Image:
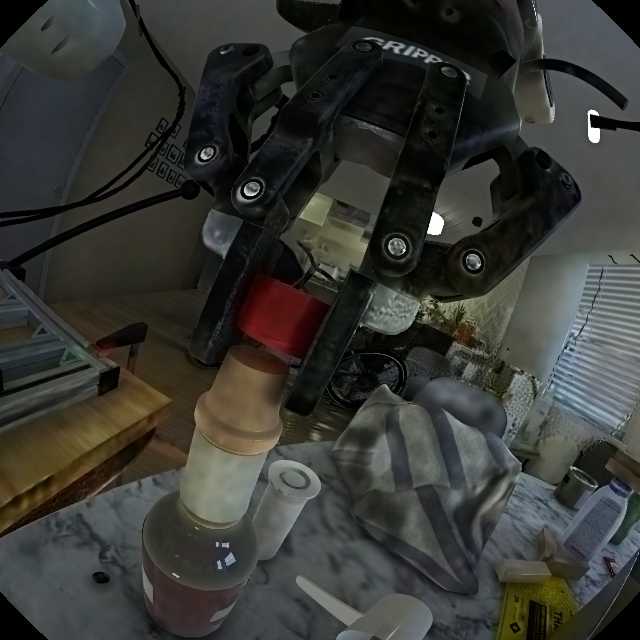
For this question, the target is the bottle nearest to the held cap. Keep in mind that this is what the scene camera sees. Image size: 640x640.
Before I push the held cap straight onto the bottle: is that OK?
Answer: Not yet. Swing the held cap's top 4° to the left and 6° nearer to the camera, pivoting on its bottom. Shift the held cap 2 mm to the left and 3 mm nearer to the camera. Then slide it straight on.
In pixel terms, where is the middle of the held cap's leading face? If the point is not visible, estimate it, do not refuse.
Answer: (275, 341)
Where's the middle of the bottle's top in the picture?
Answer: (259, 358)
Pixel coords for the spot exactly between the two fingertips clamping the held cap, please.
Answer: (255, 379)
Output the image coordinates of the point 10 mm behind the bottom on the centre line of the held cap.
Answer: (290, 308)
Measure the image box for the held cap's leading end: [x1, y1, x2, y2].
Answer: [236, 322, 314, 360]
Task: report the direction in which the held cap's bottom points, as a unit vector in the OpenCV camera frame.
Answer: [-0.42, 0.91, 0.03]
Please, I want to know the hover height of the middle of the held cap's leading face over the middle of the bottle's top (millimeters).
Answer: 5 mm
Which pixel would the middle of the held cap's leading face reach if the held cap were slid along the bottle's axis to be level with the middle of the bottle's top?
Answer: (269, 358)
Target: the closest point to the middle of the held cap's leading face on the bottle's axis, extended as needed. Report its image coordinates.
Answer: (266, 340)
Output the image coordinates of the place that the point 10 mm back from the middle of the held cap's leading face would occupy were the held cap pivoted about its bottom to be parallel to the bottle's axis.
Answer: (288, 307)
